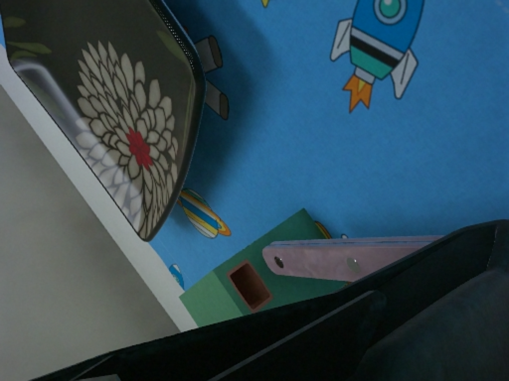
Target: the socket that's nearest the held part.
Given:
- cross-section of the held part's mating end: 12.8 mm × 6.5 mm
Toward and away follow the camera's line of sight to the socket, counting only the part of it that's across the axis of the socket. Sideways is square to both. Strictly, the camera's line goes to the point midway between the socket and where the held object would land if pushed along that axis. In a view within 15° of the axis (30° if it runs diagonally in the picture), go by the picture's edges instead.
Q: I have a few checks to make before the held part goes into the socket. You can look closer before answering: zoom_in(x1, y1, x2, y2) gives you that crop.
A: zoom_in(180, 190, 330, 340)
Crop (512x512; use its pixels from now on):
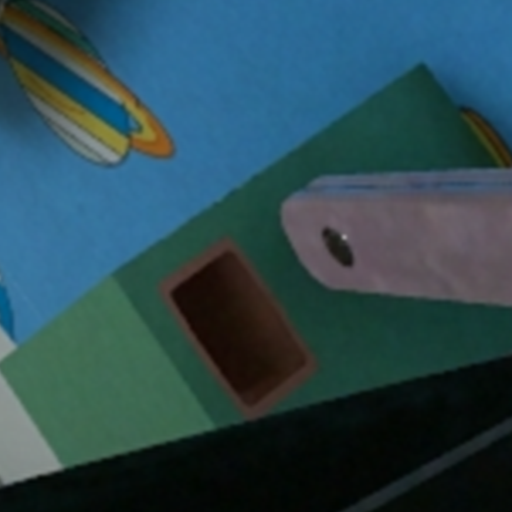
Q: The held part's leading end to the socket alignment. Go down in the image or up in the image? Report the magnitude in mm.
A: 5.5 mm down
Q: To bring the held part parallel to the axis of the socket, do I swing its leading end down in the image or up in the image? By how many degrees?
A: 16° down
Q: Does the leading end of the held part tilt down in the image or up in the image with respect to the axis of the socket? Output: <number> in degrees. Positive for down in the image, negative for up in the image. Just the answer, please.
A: -16
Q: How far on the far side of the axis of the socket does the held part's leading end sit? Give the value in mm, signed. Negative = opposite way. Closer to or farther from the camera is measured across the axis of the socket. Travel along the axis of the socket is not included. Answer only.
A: +10.6
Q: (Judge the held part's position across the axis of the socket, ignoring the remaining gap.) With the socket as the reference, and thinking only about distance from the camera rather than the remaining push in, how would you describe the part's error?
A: Further from the camera than the target
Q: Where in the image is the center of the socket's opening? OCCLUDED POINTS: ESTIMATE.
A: [239, 327]
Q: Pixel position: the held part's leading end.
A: [309, 232]
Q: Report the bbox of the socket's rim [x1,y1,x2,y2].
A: [165, 246, 310, 411]
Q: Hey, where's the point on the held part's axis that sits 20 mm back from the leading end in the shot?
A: [394, 234]
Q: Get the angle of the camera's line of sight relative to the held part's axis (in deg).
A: 29
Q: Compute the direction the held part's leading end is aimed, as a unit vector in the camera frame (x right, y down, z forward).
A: [-0.45, 0.12, 0.89]
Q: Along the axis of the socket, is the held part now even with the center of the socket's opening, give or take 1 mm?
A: no
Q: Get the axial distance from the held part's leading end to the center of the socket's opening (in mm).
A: 8.9
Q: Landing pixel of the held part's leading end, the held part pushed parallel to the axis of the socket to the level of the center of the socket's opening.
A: [280, 250]
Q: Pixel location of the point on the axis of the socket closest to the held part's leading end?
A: [267, 311]
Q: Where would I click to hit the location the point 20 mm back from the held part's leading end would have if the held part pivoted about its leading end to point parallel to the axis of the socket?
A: [382, 185]
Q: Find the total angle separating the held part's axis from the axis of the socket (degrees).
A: 16
